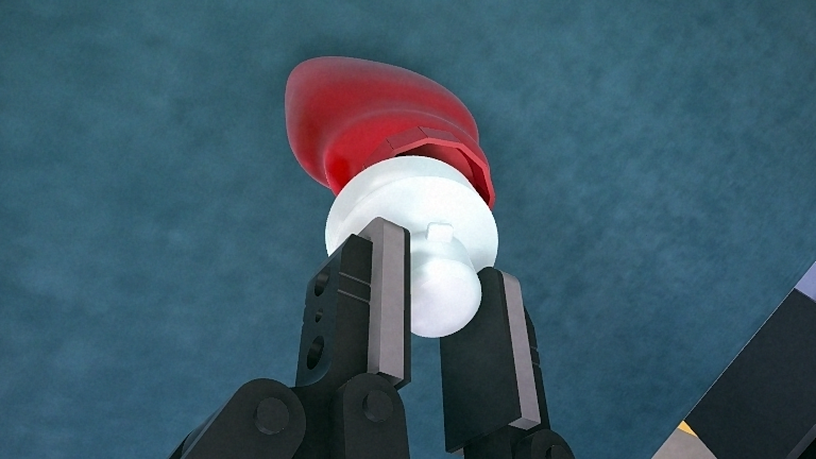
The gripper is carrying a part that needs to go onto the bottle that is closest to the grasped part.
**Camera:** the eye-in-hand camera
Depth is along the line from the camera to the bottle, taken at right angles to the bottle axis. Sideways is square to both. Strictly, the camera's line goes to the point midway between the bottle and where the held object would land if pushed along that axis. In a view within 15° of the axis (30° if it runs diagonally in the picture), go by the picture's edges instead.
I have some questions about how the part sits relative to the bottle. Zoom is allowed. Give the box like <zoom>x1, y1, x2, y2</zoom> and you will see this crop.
<zoom>170, 50, 520, 400</zoom>
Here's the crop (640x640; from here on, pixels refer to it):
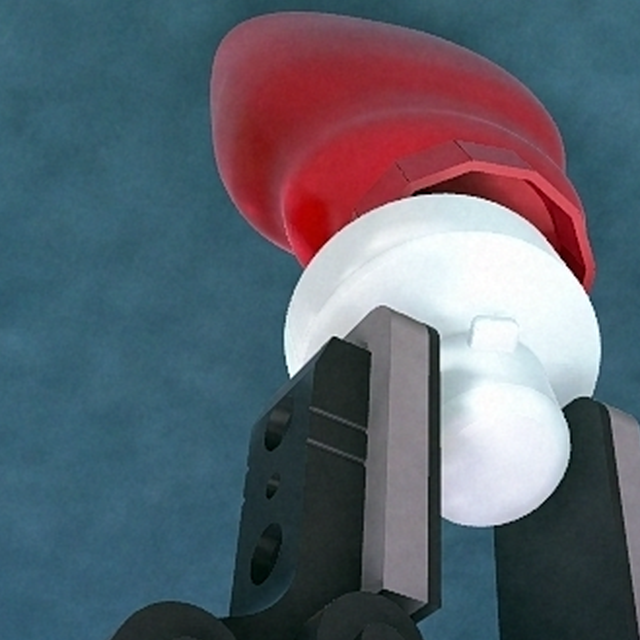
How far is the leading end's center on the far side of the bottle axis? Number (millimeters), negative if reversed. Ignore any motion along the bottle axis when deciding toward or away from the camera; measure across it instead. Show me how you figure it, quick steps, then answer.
Leading end at (429, 328), bottle at (475, 282)
Gap along the axis ≈ 4.1 mm
Pushed straight on, it lands at (424, 318)
Its miss has a component of 6.4 px further from the camera
Scale that way ≈ 6.25 px/mm
Offset = 6.4 / 6.25 = 1.0 mm
Answer: 1.0
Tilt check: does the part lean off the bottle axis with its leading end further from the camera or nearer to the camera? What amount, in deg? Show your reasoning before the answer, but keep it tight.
Leading end at (429, 328)
30 mm back along its center line: (484, 442)
If it were straight, that would be at (473, 421)
The difference has a component of 24.6 px further from the camera
At about 7.15 px/mm, that's 24.6 / 7.15 = 3.4 mm
Its rear end leans asin(3.4 / 30) = 7° that way, so its leading end points nearer to the camera
Answer: nearer, 7 deg
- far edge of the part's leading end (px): (487, 430)
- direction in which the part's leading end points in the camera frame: [-0.23, -0.46, 0.86]
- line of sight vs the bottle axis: 24 deg
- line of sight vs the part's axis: 31 deg
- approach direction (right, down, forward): [-0.18, -0.37, 0.91]
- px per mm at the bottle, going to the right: 6.8
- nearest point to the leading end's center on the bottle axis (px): (482, 292)
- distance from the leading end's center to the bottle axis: 9.2 mm
